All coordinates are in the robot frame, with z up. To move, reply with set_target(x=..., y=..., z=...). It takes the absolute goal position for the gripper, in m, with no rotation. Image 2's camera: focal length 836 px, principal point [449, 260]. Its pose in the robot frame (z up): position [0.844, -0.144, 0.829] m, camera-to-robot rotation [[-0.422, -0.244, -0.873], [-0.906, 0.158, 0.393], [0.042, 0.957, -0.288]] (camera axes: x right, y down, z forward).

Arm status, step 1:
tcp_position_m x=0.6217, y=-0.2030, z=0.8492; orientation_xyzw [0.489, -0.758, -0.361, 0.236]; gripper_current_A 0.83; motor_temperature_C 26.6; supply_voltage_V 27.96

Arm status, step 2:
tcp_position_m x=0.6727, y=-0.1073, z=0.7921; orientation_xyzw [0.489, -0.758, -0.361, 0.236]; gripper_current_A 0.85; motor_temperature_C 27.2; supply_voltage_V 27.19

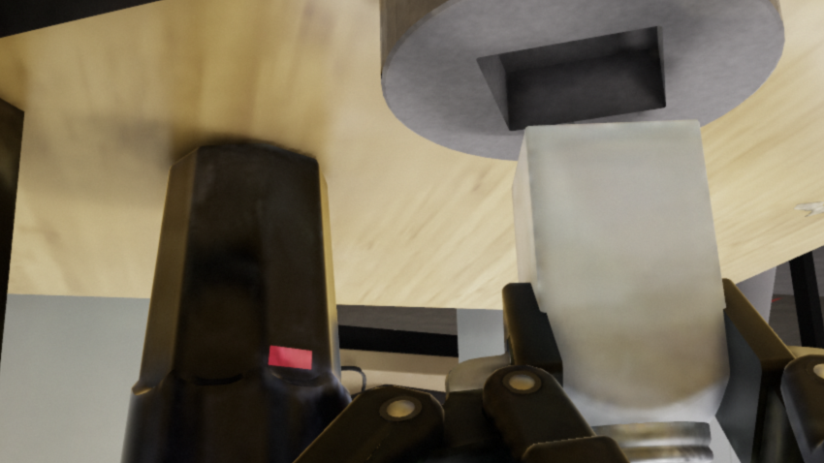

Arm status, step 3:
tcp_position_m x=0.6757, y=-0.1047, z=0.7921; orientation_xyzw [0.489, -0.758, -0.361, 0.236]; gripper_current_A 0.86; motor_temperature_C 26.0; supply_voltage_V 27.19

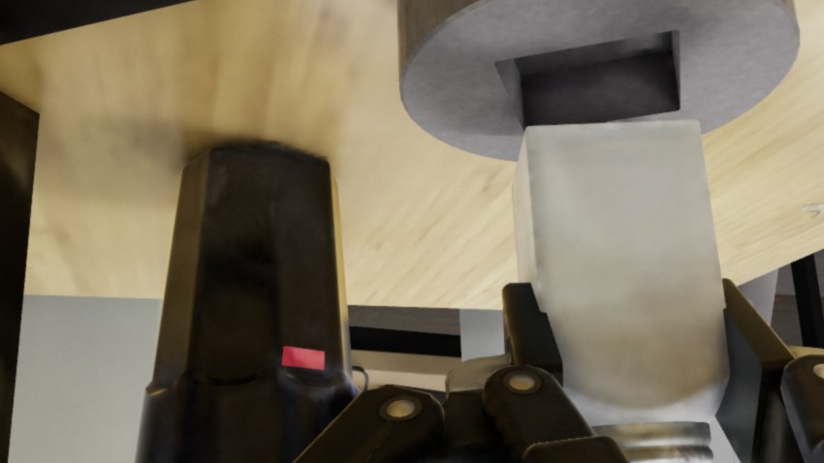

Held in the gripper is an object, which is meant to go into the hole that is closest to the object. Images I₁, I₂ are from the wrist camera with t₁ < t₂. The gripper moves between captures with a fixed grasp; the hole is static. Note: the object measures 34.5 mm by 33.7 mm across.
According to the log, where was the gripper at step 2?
x=0.6727, y=-0.1073, z=0.7921

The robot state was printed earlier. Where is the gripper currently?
x=0.6757, y=-0.1047, z=0.7921
